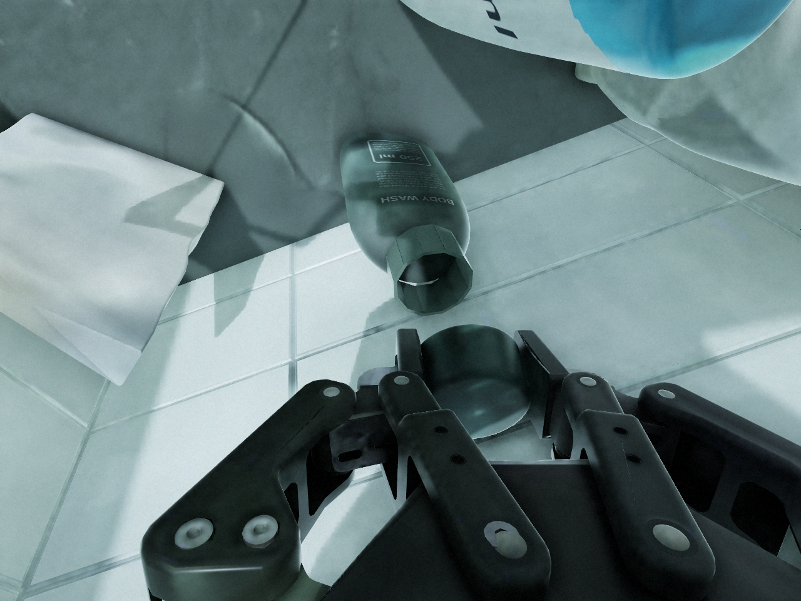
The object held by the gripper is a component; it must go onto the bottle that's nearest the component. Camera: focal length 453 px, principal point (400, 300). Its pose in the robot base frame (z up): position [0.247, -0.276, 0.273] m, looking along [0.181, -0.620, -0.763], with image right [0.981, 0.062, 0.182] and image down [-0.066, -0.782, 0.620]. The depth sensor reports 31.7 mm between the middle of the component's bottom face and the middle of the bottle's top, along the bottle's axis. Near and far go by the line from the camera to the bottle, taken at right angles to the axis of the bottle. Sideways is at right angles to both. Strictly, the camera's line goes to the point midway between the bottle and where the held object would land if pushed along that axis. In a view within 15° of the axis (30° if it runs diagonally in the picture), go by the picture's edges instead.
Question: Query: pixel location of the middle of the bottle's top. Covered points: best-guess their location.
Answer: (433, 284)
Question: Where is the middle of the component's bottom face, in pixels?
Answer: (465, 356)
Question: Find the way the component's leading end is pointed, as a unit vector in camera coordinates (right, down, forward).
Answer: [-0.03, -0.64, 0.77]
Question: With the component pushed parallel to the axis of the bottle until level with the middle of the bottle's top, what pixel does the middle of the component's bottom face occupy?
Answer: (443, 302)
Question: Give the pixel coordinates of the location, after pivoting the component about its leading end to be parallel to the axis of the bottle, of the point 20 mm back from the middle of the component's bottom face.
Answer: (483, 400)
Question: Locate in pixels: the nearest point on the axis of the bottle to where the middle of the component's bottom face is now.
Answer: (455, 338)
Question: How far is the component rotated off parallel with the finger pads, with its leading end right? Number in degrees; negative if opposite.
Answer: 0
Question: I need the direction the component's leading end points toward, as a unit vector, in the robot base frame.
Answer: [0.15, 0.03, -0.99]
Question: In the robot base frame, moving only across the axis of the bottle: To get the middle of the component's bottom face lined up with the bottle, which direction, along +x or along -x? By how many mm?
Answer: -x, 5.2 mm
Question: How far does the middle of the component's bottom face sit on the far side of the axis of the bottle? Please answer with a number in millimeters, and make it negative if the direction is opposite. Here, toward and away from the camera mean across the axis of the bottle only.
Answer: +10.9
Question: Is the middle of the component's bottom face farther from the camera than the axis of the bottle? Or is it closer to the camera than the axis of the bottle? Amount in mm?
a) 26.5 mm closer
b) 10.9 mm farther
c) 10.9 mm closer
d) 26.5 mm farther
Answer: b
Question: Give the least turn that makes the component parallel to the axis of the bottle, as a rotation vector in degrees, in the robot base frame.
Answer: [-1, 9, 0]
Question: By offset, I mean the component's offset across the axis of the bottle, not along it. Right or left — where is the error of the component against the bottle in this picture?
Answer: Right
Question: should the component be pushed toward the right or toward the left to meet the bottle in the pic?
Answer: toward the left
